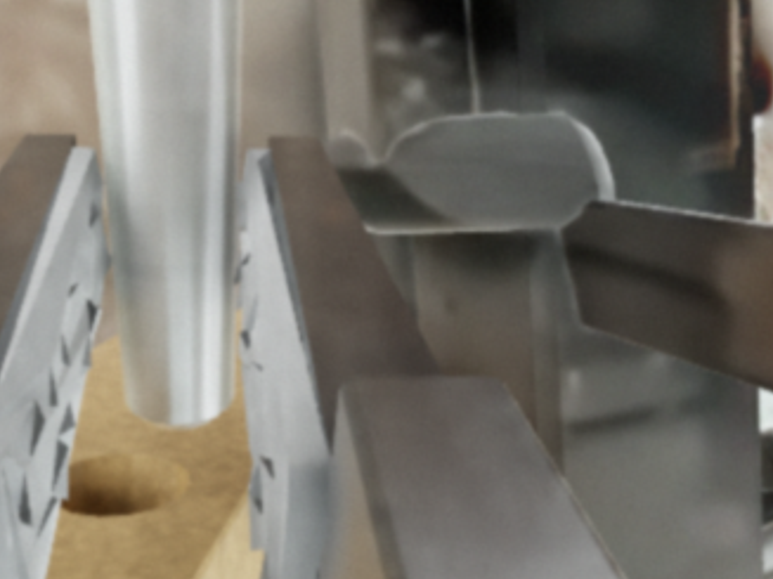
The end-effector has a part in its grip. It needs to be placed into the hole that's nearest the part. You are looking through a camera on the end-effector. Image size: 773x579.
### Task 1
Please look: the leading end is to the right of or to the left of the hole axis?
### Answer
right
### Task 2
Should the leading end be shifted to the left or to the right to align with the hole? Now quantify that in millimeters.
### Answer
left, 6.6 mm
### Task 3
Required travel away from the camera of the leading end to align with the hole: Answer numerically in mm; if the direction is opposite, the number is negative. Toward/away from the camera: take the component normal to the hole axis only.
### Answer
3.3
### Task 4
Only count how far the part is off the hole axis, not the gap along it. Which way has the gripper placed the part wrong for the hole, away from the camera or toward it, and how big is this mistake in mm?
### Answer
Toward the camera, 3.3 mm.
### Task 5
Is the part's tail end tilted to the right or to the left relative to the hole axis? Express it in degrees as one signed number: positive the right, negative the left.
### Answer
-1
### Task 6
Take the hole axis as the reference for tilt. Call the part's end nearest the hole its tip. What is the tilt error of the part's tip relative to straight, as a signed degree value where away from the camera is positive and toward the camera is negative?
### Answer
+14°
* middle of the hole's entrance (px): (118, 482)
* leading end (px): (180, 405)
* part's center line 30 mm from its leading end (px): (169, 116)
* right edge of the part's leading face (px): (234, 401)
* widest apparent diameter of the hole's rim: 145 px
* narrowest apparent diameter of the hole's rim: 61 px
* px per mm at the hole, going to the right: 9.5
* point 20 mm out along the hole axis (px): (112, 295)
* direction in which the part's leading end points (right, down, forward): [0.01, 0.95, 0.32]
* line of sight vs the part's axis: 57°
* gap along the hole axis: 9.1 mm
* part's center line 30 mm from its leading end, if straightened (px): (173, 108)
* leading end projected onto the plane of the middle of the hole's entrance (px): (182, 492)
